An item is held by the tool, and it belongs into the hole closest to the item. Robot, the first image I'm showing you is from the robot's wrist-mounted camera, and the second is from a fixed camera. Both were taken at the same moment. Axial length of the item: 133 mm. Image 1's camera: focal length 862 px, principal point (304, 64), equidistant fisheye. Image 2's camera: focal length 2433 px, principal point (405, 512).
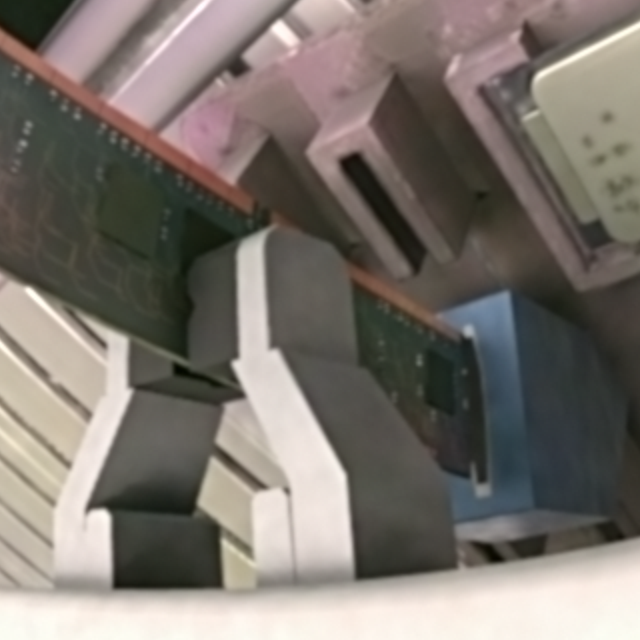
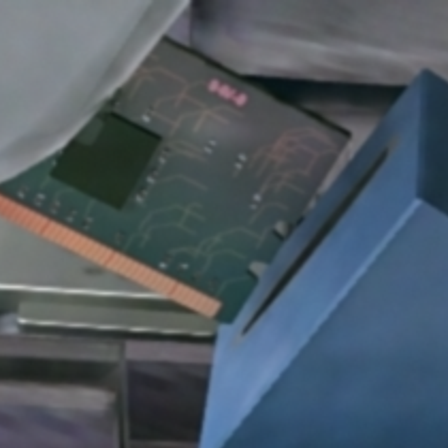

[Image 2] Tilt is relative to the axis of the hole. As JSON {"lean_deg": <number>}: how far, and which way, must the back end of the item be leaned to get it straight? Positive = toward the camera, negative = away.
{"lean_deg": 2}
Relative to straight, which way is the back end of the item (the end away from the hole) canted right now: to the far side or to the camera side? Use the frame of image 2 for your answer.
Far side
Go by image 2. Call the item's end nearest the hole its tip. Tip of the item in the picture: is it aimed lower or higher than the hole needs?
higher
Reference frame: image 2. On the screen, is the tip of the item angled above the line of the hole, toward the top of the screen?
Yes
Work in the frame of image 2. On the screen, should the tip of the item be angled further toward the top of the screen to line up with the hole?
No
